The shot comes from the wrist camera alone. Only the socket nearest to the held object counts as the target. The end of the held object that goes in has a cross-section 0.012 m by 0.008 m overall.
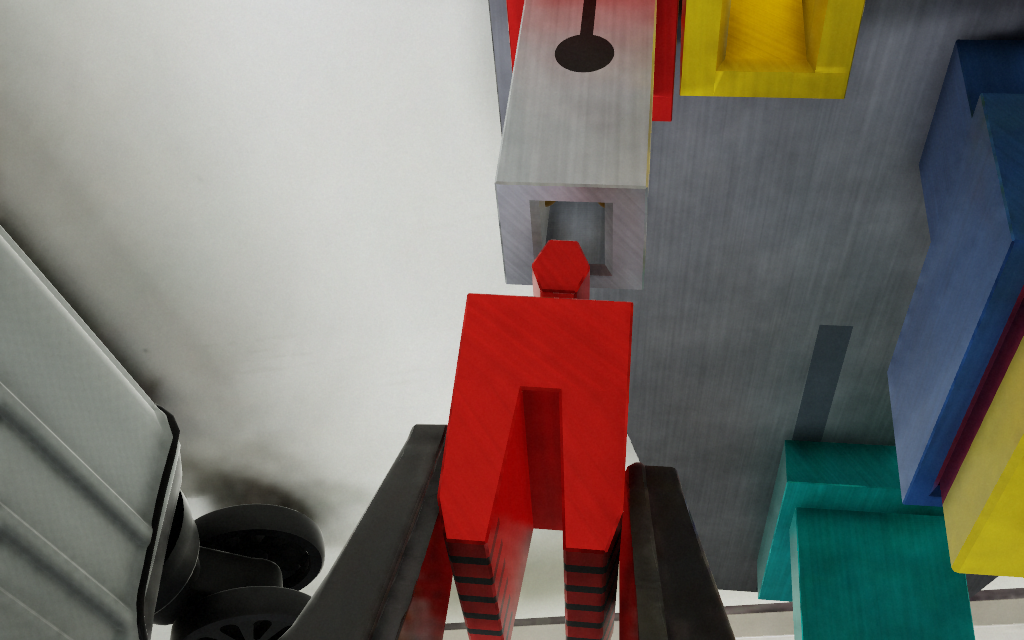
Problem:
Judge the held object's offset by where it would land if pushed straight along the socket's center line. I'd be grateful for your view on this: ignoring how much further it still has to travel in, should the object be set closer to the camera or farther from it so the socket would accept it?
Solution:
closer
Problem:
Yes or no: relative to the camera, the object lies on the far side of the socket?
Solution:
Yes
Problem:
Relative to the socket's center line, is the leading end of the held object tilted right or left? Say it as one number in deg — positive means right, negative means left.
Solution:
-1
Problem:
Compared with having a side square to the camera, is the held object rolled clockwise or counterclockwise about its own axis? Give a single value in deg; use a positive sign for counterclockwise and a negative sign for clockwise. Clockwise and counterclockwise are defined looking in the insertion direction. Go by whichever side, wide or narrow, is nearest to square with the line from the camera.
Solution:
4
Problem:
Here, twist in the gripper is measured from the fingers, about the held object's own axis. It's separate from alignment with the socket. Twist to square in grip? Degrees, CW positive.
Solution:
+2°
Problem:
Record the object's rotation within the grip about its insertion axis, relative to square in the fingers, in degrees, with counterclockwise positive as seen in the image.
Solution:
+2°
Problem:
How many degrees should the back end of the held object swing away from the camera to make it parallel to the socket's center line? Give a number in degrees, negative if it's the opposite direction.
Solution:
-4
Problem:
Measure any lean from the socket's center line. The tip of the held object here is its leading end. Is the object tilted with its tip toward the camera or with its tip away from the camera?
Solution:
It's tilted 4° with its tip toward the camera.
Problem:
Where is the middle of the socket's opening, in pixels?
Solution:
[572, 239]
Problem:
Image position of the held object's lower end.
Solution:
[563, 264]
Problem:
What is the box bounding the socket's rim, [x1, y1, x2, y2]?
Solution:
[533, 203, 608, 273]
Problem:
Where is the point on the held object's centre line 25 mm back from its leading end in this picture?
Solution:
[549, 416]
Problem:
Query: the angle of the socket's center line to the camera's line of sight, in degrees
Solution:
48
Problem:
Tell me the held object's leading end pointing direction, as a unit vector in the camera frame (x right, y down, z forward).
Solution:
[0.10, -0.83, 0.55]
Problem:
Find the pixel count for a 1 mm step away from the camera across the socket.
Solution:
4.7
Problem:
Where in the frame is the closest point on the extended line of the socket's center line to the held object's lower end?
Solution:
[570, 254]
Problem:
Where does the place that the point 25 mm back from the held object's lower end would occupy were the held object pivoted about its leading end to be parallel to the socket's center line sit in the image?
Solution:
[548, 409]
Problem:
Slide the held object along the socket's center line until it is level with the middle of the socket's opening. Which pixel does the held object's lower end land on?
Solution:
[565, 249]
